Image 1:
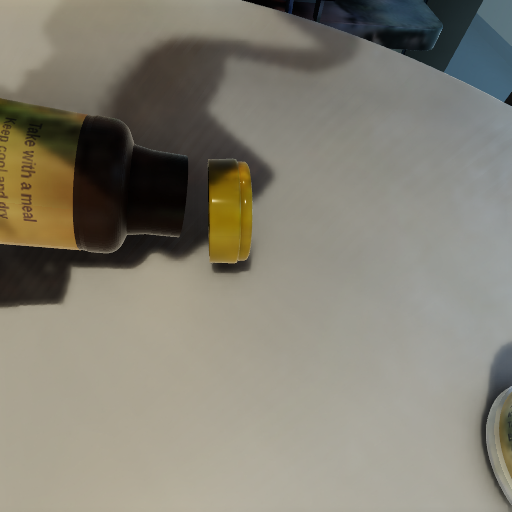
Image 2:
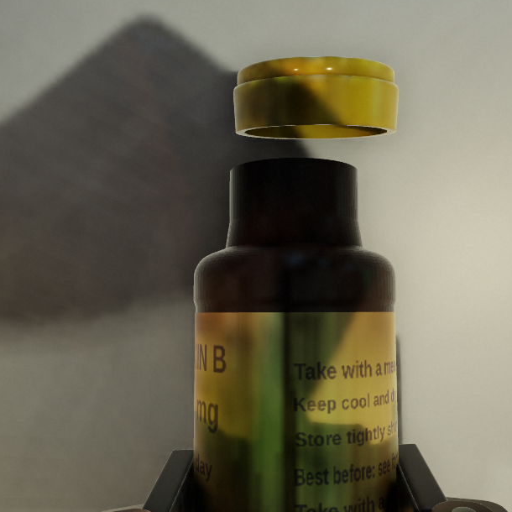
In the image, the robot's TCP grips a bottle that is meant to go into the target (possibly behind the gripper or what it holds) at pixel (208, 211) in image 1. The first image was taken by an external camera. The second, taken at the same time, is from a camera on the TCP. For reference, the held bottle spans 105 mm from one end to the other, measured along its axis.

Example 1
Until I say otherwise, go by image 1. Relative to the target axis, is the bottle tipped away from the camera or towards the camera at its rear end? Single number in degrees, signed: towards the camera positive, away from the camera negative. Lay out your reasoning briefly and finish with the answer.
If it were straight, the bottle would be seen about 93° from end-on
It's seen about 85° from end-on
Its rear end leans 93 - 85 = 8° towards the camera, so its leading end points away from the camera
Answer: 8
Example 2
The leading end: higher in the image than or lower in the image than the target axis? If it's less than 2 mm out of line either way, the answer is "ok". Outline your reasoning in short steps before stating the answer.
Leading end at (182, 197), target at (208, 211)
Gap along the axis ≈ 10.3 mm
Pushed straight in, it lands at (208, 197)
Its miss has a component of 14.6 px up in the image
Scale that way ≈ 2.52 px/mm
Offset = 14.6 / 2.52 = 5.8 mm
Answer: Higher
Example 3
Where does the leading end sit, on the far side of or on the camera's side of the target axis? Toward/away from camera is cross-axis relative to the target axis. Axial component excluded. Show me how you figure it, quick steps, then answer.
Image 1: leading end at (182, 197), target at (208, 211)
Image 2: leading end at (293, 173), target at (315, 132)
Let g be the gap along the axis, d the offset away from image 1's camera, and s the offset downward in image 1
s ≈ -5.8 mm
In image 1 it looks 10.3 mm out along the axis: 1.0 g + 0.01 d = 10.3
In image 2 it looks -5.4 mm across the axis (right is positive): -0.68 d + 0.74 s = -5.4
Solving: g = 10.3 mm, d = 1.6 mm
Answer: Far side
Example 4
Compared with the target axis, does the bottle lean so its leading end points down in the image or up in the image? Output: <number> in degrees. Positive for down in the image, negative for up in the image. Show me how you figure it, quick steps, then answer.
Leading end at (182, 197)
50 mm back along its center line: (39, 178)
If it were straight, that would be at (47, 195)
The difference has a component of 16.7 px up in the image
At about 2.79 px/mm, that's 16.7 / 2.79 = 6.0 mm
Its rear end leans asin(6.0 / 50) = 7° that way, so its leading end points down in the image
Answer: 7
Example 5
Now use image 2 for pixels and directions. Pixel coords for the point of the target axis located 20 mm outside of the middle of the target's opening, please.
(315, 211)
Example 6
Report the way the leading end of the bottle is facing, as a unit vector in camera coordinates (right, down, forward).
[0.00, -0.99, 0.11]
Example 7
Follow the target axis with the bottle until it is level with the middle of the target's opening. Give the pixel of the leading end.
(293, 131)
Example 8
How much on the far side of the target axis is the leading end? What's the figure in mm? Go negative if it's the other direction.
-2.6
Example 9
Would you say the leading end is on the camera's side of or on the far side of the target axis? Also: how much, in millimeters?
Camera's side, 2.6 mm
